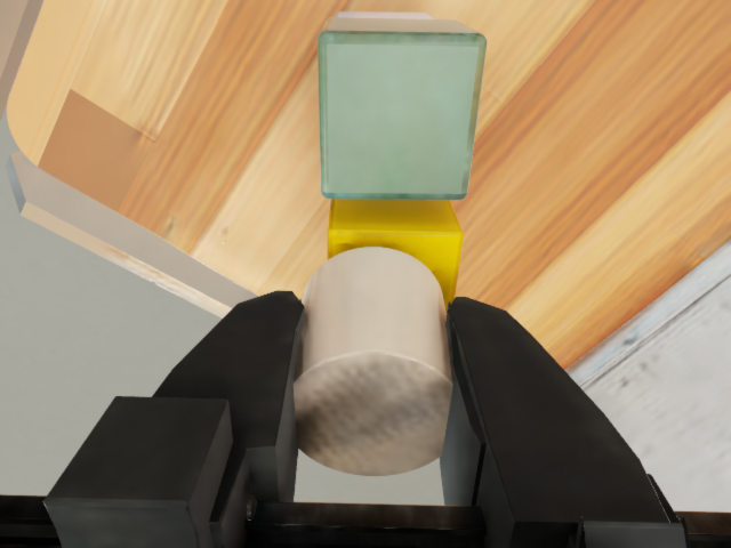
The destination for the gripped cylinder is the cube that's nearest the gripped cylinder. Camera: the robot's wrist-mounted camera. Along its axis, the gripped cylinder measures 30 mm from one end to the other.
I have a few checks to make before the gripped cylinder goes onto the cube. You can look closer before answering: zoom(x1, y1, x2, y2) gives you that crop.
zoom(200, 160, 550, 510)
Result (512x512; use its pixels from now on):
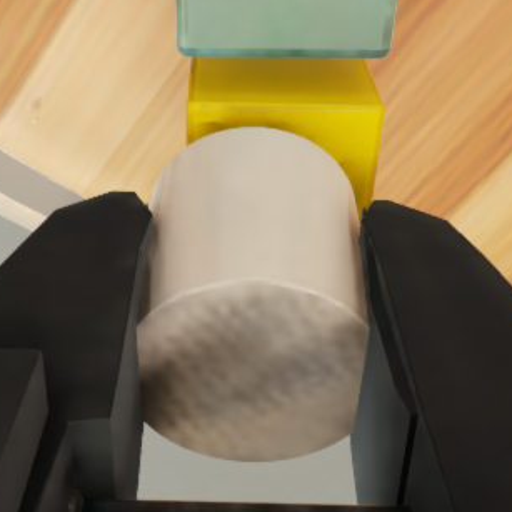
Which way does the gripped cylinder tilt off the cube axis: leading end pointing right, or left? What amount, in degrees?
right, 1°
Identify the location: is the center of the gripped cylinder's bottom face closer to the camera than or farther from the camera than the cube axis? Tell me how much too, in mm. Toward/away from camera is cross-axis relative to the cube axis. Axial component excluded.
closer, 0.4 mm
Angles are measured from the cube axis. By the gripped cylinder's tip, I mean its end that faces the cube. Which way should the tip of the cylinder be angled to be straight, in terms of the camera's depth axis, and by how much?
Away from the camera, 2°
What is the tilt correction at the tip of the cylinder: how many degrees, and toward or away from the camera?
2° away from the camera
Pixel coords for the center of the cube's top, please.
[280, 191]
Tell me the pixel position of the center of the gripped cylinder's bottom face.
[252, 213]
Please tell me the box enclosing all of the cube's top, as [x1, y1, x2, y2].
[183, 102, 388, 269]
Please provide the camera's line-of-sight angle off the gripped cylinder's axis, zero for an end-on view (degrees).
37°
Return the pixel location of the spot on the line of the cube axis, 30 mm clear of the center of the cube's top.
[294, 335]
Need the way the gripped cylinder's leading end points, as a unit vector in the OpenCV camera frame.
[0.01, -0.55, 0.84]
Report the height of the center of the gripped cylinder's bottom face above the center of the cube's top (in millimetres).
5.7 mm
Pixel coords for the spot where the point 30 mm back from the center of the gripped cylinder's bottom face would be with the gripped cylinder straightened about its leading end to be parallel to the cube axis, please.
[259, 373]
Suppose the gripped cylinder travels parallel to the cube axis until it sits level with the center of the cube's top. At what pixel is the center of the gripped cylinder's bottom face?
[251, 191]
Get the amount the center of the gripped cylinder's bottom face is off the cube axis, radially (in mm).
4.2 mm
